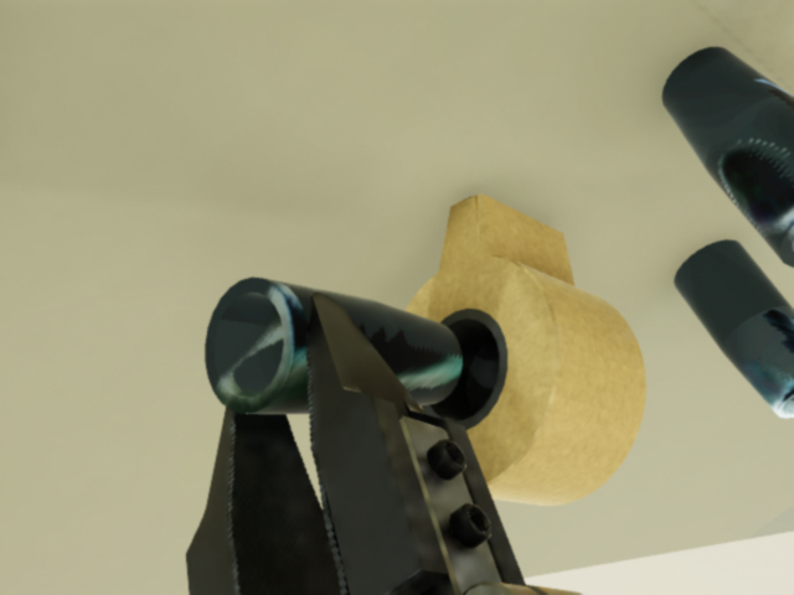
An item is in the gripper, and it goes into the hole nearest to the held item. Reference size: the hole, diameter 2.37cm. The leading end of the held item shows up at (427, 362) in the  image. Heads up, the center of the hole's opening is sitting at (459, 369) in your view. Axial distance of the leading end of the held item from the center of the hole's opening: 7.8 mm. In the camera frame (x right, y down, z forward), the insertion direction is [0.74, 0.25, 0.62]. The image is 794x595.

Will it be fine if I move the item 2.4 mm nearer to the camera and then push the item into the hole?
Not yet. Swing the item's tail end 6 degrees toward the top of the picture and 11 degrees further from the camera, pivoting on its leading end. Then make that move, and slide it straight in.
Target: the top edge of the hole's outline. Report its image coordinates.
(473, 319)
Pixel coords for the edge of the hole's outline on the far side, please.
(426, 360)
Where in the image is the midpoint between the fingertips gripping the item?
(284, 329)
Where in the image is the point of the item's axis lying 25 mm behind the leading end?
(352, 355)
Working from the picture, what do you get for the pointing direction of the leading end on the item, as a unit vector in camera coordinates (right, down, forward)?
[0.63, 0.12, 0.77]
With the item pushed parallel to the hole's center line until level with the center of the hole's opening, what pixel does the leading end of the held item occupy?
(452, 369)
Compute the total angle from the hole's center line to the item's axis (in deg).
13 degrees
